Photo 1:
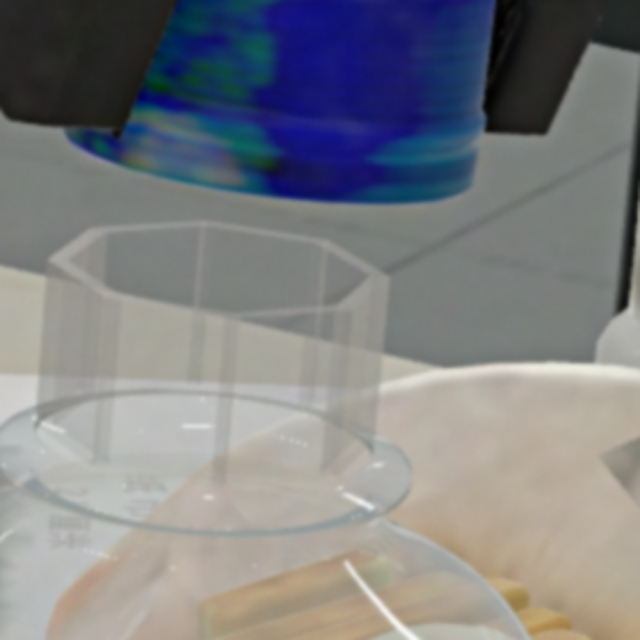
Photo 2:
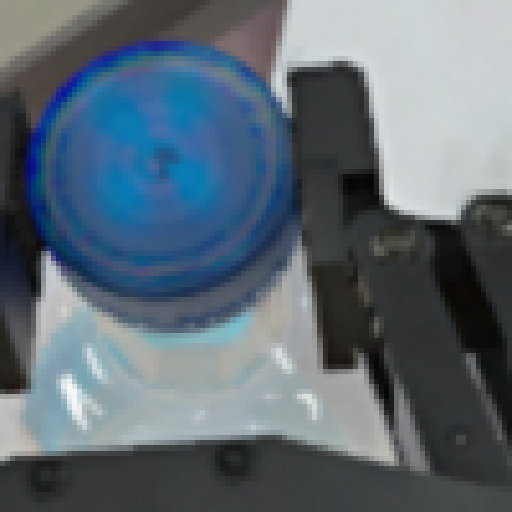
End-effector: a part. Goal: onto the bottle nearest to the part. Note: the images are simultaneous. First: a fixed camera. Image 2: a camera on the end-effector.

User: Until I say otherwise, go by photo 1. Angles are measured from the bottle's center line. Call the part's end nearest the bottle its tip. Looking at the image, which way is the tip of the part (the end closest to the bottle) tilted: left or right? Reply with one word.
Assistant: left

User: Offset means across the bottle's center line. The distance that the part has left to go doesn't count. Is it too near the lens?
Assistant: Yes

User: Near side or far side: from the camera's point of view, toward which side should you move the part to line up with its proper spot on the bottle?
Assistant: Far side

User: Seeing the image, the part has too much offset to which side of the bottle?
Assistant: The right

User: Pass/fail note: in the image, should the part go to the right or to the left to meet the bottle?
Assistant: To the left

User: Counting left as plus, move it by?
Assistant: 3 mm

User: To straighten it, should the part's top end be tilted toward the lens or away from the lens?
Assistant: Toward the lens, 5 degrees.
